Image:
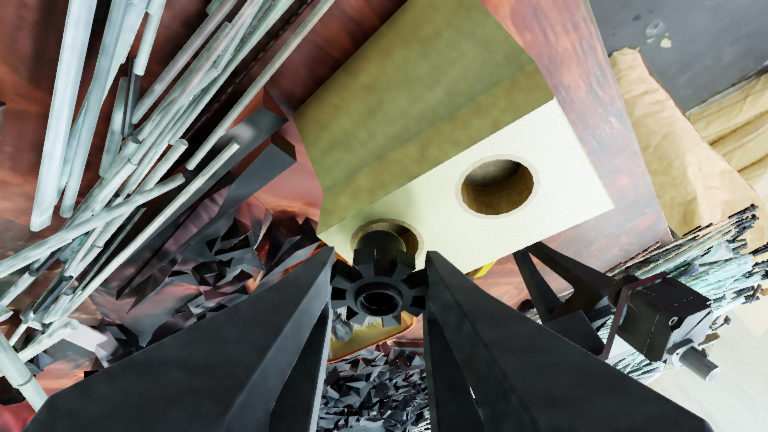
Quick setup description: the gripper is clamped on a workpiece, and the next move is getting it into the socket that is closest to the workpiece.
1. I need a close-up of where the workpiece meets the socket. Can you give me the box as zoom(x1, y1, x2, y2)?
zoom(300, 190, 460, 350)
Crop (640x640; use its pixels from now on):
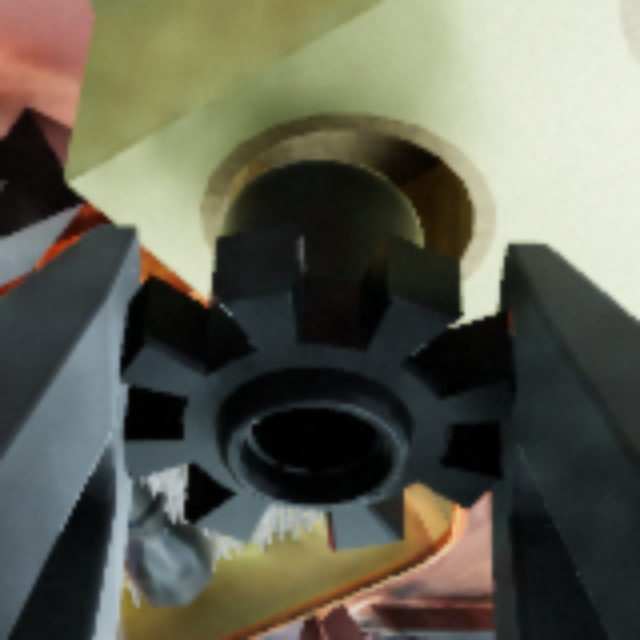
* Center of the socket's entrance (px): [348, 222]
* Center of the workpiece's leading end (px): [321, 223]
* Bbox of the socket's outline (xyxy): [222, 130, 474, 305]
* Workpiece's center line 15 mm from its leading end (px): [315, 393]
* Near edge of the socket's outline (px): [351, 128]
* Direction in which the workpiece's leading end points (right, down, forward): [0.02, -0.66, 0.75]
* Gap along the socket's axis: 3 mm
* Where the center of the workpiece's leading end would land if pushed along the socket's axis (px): [322, 197]
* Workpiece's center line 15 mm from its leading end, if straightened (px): [314, 396]

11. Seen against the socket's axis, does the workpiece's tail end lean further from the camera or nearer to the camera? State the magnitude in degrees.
1 degree nearer

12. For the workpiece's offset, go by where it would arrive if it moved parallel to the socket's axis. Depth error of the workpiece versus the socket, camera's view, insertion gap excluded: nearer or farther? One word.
nearer

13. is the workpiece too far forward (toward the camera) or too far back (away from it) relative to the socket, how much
too far forward, 2 mm
